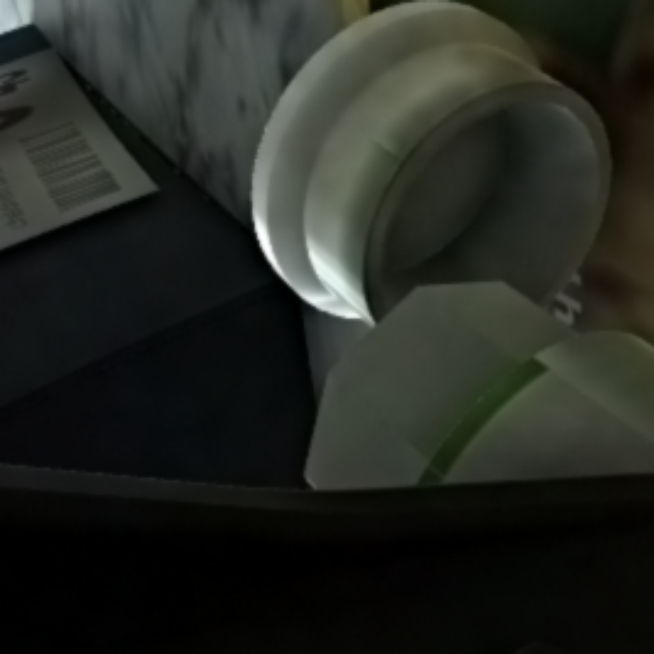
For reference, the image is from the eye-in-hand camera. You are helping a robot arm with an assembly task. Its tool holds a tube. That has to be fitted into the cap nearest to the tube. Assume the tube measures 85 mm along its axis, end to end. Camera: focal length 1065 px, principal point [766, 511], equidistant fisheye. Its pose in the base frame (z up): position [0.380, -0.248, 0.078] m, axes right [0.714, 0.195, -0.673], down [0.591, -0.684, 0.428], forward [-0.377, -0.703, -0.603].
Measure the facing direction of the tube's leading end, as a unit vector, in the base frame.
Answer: [-1.00, 0.00, 0.08]
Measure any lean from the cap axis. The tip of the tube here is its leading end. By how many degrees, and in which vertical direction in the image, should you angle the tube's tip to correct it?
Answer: 2° up
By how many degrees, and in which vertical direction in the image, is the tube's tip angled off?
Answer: 2° down
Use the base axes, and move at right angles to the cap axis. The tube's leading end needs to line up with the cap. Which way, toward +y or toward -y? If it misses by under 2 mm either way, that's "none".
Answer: +y
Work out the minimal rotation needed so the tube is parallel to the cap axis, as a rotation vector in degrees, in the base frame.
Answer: [0, -3, 0]
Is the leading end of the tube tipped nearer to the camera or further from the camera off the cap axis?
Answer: Nearer
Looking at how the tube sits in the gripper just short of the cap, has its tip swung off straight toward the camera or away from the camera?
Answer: Its tip has swung 2° toward the camera.
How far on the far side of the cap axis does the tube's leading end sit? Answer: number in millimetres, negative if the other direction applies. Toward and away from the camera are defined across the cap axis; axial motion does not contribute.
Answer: -6
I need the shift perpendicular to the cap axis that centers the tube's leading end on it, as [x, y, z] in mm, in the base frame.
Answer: [-0.5, 5.7, -15.9]
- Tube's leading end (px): [422, 404]
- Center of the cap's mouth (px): [495, 227]
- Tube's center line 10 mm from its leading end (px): [501, 469]
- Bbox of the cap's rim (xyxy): [381, 101, 598, 345]
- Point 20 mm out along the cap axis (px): [641, 333]
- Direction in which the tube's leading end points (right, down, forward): [-0.77, -0.55, 0.33]
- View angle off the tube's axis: 53 degrees
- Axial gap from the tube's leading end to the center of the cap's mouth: 11 mm
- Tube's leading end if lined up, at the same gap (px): [573, 283]
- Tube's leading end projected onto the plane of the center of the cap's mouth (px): [352, 338]
